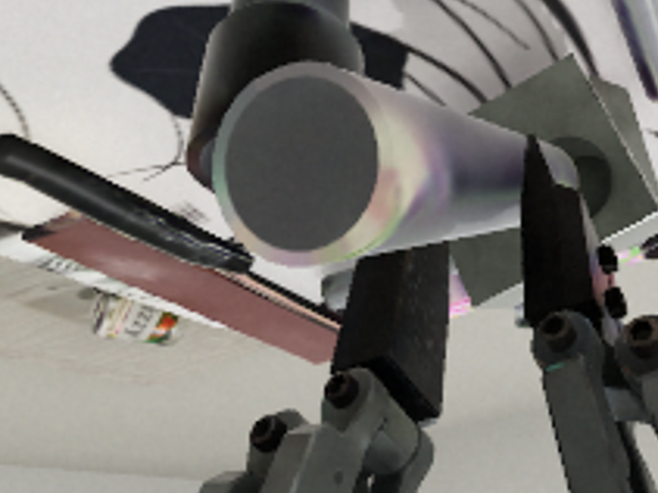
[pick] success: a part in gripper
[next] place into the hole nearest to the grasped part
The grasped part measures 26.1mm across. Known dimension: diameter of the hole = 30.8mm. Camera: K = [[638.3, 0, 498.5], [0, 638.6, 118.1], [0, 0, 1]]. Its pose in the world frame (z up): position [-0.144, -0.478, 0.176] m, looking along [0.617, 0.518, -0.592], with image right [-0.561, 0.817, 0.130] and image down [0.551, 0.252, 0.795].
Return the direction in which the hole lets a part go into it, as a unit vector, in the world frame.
[0.53, 0.80, -0.30]
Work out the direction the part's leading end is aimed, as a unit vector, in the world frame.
[0.50, 0.75, -0.44]
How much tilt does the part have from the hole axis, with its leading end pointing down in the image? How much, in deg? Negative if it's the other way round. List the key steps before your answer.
Leading end at [540, 182]
50 mm back along its center line: [499, 178]
If it were straight, that would be at [491, 150]
The difference has a component of 28.0 px down in the image
At about 3.72 px/mm, that's 28.0 / 3.72 = 7.5 mm
Its tail end leans asin(7.5 / 50) = 9° that way, so its leading end points up in the image
Final answer: -9
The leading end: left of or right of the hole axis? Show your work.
Leading end at [540, 182], hole at [566, 180]
Gap along the axis ≈ 5.0 mm
Pushed straight in, it lands at [544, 184]
Its miss has a component of 23.0 px left
Scale that way ≈ 2.85 px/mm
Offset = 23.0 / 2.85 = 8.1 mm
Final answer: Left
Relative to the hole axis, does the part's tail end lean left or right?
Right
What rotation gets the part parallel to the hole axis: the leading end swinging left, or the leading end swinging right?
Right
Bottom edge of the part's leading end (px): [542, 221]
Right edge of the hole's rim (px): [612, 177]
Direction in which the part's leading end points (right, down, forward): [0.27, 0.11, 0.96]
